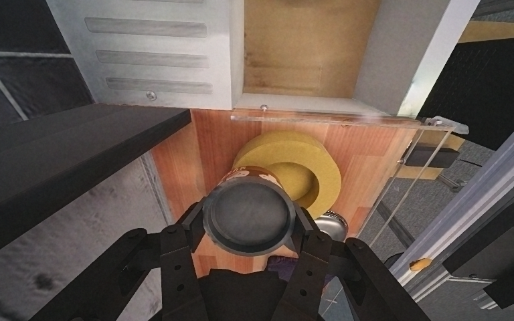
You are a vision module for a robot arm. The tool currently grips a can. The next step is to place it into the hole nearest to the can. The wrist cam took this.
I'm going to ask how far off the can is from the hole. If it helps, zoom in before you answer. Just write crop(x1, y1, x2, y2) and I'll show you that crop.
crop(140, 100, 350, 310)
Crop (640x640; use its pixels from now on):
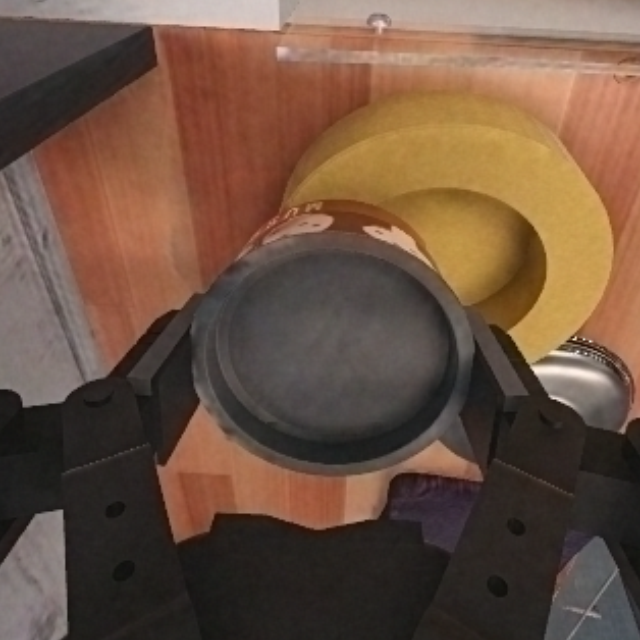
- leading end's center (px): x=337, y=297
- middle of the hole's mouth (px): x=436, y=279
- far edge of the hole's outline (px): x=433, y=352
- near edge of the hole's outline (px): x=440, y=187
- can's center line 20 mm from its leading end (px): x=333, y=337
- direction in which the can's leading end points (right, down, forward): [0.02, -0.30, 0.95]
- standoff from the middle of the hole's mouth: 9.1 mm
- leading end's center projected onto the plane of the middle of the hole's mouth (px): x=339, y=276

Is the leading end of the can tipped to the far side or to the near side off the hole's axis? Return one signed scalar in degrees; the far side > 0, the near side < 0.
14

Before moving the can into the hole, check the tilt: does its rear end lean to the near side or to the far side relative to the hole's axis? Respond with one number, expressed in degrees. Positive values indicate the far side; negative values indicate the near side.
-14

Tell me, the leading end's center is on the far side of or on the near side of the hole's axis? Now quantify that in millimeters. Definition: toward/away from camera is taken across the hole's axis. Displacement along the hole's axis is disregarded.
near side, 1.5 mm

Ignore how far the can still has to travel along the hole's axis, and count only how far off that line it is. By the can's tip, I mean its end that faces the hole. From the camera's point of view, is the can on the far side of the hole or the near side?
The near side

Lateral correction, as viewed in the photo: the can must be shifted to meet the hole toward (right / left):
Right
